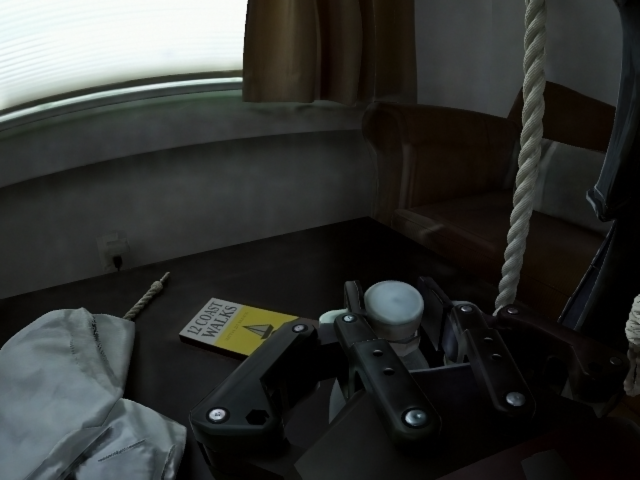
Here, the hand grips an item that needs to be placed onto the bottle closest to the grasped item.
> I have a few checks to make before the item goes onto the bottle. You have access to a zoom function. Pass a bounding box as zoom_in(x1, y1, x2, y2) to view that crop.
zoom_in(330, 280, 430, 380)
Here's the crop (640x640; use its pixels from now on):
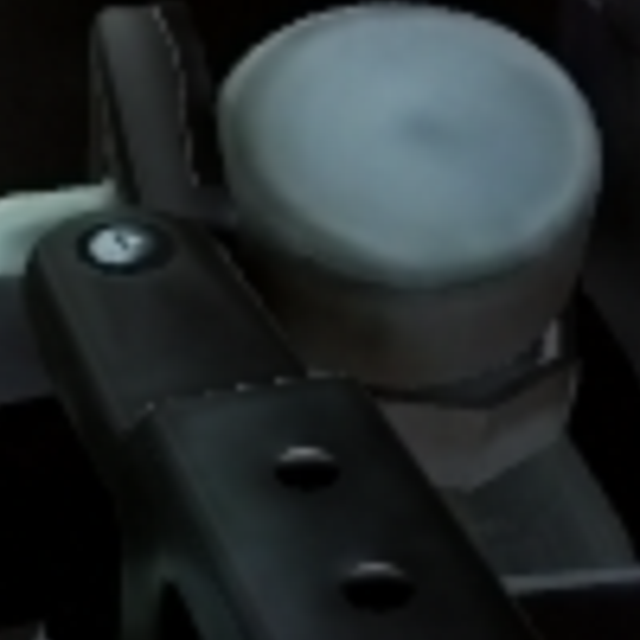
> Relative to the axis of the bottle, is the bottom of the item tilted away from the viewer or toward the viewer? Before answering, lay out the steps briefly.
If it were straight, the item would be seen about 52° from end-on
It's seen about 41° from end-on
Its top leans 52 - 41 = 11° toward the viewer, so its bottom points away from the viewer
So: Away
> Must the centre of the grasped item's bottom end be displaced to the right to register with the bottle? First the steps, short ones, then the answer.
Bottom at [391, 235], bottle at [431, 304]
Gap along the axis ≈ 3.6 mm
Pushed straight on, it lands at [385, 270]
Its miss has a component of 50.9 px to the left
Scale that way ≈ 12.82 px/mm
Offset = 50.9 / 12.82 = 4.0 mm
So: Yes
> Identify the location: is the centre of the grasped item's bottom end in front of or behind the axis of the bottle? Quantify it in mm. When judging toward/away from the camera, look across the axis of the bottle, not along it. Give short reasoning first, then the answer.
Bottom at [391, 235], bottle at [431, 304]
Gap along the axis ≈ 3.6 mm
Pushed straight on, it lands at [385, 270]
Its miss has a component of 26.1 px away from the viewer
Scale that way ≈ 8.11 px/mm
Offset = 26.1 / 8.11 = 3.2 mm
So: Behind, 3.2 mm
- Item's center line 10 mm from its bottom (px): [404, 148]
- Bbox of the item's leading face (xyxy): [202, 98, 580, 388]
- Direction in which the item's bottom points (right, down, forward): [0.05, 0.80, 0.60]
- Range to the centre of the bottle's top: 16.6 cm
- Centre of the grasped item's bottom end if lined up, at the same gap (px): [438, 269]
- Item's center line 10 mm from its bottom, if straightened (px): [408, 130]
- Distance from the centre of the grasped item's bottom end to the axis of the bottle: 5.1 mm
